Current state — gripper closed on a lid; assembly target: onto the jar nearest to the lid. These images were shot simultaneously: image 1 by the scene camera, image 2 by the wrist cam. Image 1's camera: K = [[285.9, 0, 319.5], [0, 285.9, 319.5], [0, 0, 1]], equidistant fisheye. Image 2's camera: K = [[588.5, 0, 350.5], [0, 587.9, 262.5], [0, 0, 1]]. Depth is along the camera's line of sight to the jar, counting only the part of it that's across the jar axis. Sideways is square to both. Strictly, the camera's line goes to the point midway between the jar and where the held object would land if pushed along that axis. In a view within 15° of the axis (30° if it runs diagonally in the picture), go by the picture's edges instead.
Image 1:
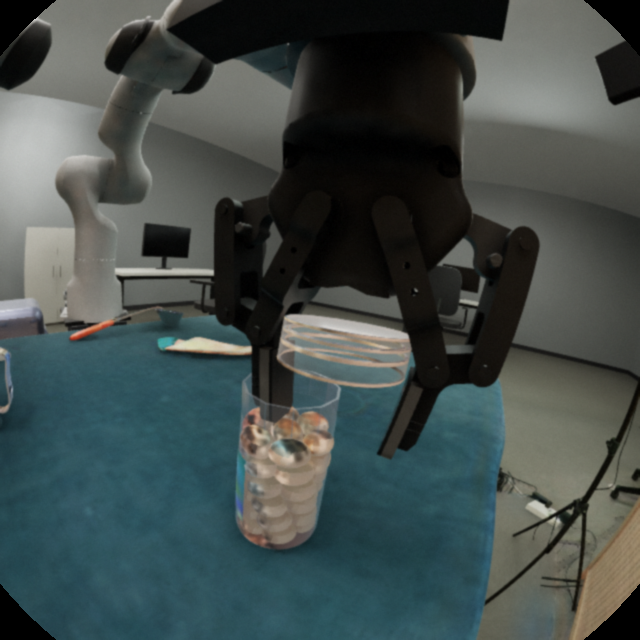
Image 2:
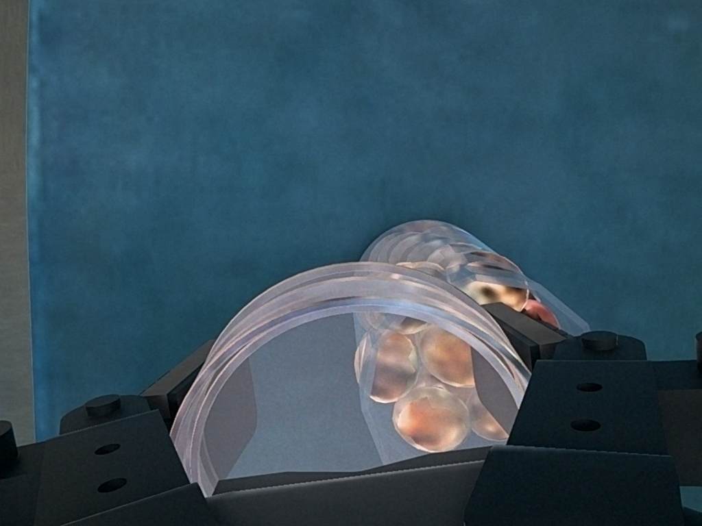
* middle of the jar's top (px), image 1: (292, 385)
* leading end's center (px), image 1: (341, 366)
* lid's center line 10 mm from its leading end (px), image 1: (345, 343)
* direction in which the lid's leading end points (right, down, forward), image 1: [-0.16, 0.98, 0.09]
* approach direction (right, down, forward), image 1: [-0.12, 0.98, 0.19]
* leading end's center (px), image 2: (362, 421)
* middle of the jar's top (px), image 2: (484, 395)
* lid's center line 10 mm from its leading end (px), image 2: (365, 454)
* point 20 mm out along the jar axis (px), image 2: (514, 439)
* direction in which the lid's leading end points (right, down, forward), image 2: [-0.03, -0.24, 0.97]
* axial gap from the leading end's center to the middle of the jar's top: 18 mm
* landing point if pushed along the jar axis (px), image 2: (358, 384)
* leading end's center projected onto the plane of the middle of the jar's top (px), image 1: (335, 403)
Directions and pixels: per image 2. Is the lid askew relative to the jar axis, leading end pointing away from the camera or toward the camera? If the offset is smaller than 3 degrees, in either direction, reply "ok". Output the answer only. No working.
toward
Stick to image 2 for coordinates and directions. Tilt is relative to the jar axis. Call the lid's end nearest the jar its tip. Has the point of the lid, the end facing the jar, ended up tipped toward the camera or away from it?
Toward the camera
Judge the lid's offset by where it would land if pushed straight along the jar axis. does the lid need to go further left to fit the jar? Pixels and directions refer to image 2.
no
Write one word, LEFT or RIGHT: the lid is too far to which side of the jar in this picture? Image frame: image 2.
LEFT
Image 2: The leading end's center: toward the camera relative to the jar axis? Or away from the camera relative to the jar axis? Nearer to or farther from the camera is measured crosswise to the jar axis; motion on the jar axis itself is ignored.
toward
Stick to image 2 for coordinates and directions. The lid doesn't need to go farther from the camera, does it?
Yes, it does.
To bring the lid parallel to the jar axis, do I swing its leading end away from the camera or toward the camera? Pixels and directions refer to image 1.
away
